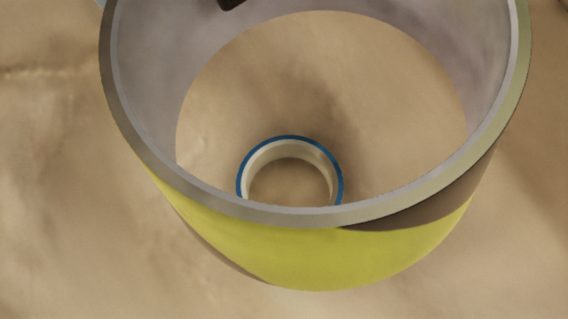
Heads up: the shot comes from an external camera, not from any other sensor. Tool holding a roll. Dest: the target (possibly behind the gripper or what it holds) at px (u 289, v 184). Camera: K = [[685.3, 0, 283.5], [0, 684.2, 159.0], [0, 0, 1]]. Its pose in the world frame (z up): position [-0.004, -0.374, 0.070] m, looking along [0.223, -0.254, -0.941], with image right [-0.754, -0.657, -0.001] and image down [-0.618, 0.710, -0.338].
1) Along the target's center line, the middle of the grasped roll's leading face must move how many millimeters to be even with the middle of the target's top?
37.2 mm
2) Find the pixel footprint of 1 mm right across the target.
3.1
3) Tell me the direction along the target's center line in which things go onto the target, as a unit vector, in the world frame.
[0.00, 0.00, -1.00]
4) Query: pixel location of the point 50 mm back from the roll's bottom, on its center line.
(310, 28)
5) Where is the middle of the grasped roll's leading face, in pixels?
(318, 132)
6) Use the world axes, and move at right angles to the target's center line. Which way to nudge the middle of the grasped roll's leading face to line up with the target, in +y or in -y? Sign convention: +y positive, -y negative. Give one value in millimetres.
7.3
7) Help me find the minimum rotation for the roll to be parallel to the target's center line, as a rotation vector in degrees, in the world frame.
[1, -5, 0]
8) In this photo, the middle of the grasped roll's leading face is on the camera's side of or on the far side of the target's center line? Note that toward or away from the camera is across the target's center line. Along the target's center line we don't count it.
Far side
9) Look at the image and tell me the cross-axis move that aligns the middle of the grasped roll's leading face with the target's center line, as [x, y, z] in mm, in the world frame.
[3.8, 7.3, 0.0]
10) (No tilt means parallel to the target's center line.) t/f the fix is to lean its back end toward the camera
true
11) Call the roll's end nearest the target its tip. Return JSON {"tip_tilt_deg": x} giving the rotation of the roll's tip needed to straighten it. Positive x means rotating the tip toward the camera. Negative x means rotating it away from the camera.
{"tip_tilt_deg": -3}
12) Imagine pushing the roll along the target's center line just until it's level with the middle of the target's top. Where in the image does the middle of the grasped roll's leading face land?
(313, 175)
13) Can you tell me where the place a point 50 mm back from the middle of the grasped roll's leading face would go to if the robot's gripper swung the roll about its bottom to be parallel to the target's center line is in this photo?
(330, 38)
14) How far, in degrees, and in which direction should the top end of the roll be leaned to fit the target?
5° to the right
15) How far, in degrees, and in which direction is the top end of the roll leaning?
5° to the left
